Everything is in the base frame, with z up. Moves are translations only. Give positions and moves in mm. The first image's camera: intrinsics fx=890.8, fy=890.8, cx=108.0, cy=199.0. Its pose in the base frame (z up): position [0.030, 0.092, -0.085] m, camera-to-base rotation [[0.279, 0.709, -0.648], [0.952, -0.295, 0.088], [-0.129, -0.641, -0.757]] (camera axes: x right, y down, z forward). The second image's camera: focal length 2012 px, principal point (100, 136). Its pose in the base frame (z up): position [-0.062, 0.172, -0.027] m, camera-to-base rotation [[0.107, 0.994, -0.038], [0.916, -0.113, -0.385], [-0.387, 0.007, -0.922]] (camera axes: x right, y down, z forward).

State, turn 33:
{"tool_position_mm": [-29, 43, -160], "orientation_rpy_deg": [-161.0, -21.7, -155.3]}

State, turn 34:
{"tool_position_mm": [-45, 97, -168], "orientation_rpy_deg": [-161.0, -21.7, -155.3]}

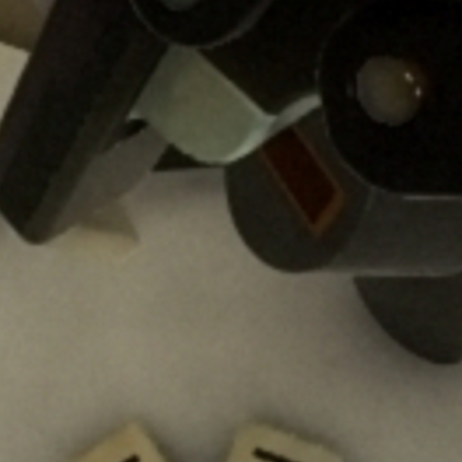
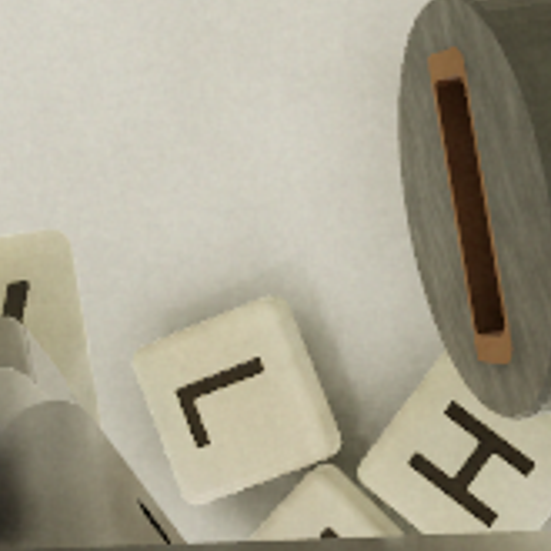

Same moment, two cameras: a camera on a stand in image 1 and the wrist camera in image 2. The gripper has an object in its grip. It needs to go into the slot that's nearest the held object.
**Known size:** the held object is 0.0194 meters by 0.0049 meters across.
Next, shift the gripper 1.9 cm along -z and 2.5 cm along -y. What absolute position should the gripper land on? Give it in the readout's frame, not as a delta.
[-45, 72, -187]

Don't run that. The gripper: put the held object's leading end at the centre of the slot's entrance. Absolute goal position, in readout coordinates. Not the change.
[-53, 128, -180]

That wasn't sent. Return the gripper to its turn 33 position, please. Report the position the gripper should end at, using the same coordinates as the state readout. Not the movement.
[-29, 43, -160]

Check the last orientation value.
[-161.0, -21.7, -155.3]
